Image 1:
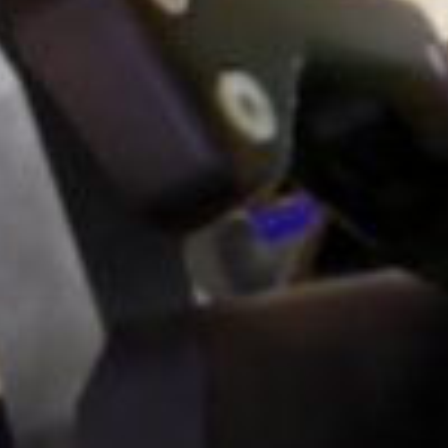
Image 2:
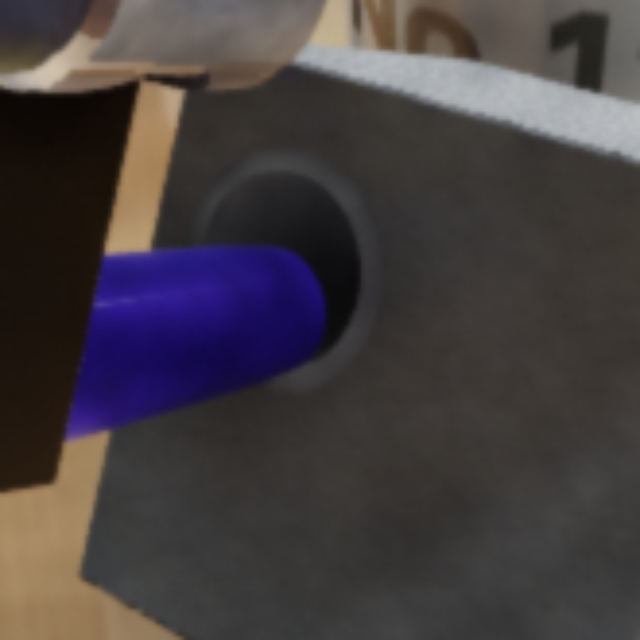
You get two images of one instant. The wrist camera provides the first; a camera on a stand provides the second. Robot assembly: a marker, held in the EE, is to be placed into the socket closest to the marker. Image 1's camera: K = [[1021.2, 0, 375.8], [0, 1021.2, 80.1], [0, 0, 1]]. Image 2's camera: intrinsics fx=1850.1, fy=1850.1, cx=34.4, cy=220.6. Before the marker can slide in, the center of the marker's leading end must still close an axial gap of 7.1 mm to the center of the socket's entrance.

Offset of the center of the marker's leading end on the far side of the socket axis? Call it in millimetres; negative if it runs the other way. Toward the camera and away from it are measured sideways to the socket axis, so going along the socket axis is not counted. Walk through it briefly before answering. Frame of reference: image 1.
Image 1: leading end at (263, 217), socket at (249, 258)
Image 2: leading end at (274, 309), socket at (277, 270)
Let g be the gap along the axis, d the offset away from image 1's camera, and s the offset downward in image 1
s ≈ -5.5 mm
In image 1 it looks 5.1 mm out along the axis: 0.85 g + 0.53 d + 0.01 s = 5.1
In image 2 it looks 2.9 mm across the axis (down is positive): 0.66 d - 0.75 s = 2.9
Solving: g = 7.2 mm, d = -1.9 mm
=> -1.9

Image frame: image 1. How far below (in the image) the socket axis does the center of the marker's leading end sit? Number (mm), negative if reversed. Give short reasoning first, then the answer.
Leading end at (263, 217), socket at (249, 258)
Gap along the axis ≈ 7.1 mm
Pushed straight in, it lands at (231, 232)
Its miss has a component of 30.9 px toward the top of the picture
Scale that way ≈ 5.64 px/mm
Offset = 30.9 / 5.64 = 5.5 mm
=> -5.5
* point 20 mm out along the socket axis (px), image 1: (340, 215)
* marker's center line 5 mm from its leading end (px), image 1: (286, 205)
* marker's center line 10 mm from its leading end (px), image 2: (186, 325)
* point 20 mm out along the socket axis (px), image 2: (107, 277)
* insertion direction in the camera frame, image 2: [0.70, -0.01, 0.71]
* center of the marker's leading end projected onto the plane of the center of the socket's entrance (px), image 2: (331, 305)

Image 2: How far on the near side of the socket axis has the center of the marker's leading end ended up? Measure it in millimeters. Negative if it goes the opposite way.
4.9
